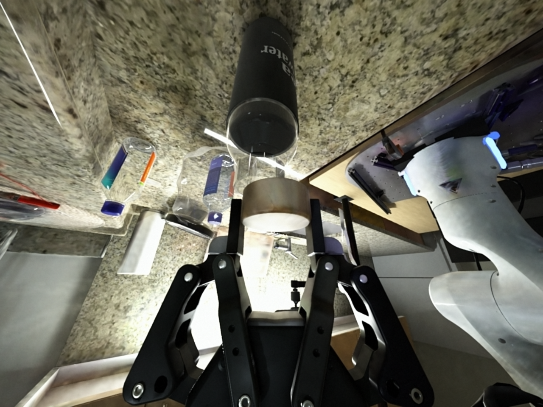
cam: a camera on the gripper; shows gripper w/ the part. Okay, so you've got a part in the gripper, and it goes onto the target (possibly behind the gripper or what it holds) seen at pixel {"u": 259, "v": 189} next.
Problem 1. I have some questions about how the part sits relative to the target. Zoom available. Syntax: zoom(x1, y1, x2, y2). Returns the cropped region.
zoom(200, 100, 370, 270)
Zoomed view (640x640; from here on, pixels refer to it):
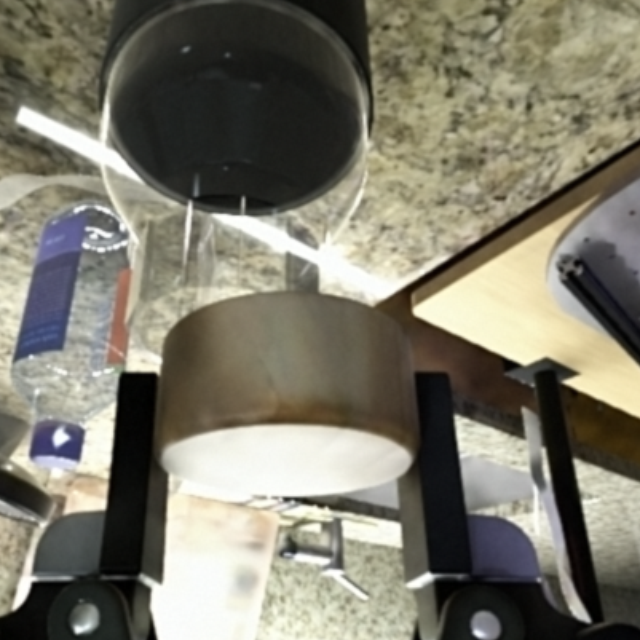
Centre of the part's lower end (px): [285, 356]
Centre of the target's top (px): [225, 337]
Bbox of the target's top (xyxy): [126, 280, 321, 379]
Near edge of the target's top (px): [222, 279]
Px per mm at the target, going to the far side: 2.3
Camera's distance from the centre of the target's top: 13.4 cm
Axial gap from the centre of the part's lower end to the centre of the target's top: 9 mm
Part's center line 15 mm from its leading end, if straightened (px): [285, 425]
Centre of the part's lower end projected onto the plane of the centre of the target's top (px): [286, 318]

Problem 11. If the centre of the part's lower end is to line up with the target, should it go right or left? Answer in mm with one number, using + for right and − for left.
-13

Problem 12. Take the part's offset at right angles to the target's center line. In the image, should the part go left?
Yes

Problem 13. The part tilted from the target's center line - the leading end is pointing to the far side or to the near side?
Near side

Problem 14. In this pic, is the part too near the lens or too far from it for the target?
Too near

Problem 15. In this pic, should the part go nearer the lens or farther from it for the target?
Farther
